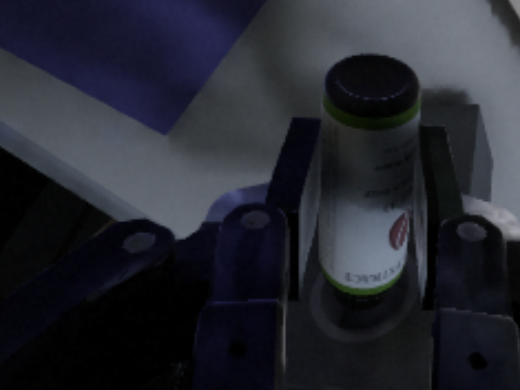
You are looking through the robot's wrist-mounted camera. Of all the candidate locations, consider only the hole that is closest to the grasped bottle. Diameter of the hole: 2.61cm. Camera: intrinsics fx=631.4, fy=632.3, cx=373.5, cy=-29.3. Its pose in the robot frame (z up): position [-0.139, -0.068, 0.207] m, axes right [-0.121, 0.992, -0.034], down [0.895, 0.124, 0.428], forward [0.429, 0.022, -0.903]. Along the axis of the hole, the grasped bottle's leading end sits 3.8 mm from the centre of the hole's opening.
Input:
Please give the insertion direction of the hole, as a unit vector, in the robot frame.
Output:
[0.93, 0.37, 0.00]

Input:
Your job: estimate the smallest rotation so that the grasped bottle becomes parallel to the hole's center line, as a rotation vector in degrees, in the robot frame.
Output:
[0, 0, 18]

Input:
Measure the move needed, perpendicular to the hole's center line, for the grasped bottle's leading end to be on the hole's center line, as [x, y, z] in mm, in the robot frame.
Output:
[0.0, 0.0, -2.0]

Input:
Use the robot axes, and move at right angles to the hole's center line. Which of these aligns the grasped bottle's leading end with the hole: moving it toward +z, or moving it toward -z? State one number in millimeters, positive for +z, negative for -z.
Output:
-2.0

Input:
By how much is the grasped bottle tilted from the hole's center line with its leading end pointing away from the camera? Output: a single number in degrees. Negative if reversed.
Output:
6

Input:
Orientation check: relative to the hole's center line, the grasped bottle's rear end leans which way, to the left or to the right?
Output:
right
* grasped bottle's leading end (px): [360, 284]
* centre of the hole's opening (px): [364, 287]
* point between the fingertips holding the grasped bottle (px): [368, 156]
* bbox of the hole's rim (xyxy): [320, 249, 408, 330]
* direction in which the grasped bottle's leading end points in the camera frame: [-0.05, 0.90, 0.42]
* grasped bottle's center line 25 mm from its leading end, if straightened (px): [335, 221]
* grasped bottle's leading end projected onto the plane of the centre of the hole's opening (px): [364, 293]
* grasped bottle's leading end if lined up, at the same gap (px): [361, 278]
